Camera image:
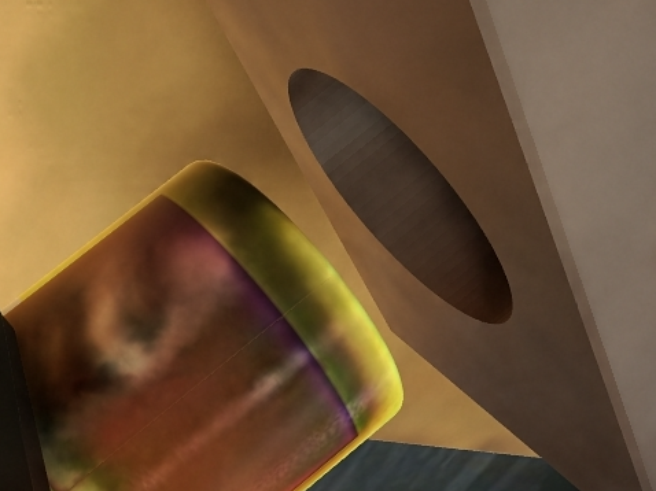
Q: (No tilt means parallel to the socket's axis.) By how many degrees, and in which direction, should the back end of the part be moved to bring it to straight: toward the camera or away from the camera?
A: 5°, away from the camera
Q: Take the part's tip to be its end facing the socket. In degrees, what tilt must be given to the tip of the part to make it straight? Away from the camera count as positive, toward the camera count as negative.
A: -5°
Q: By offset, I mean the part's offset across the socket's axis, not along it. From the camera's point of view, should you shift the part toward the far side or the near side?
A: The far side
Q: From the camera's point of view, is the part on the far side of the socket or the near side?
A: The near side
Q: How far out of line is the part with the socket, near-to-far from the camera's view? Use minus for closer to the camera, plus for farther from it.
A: -3.4 mm
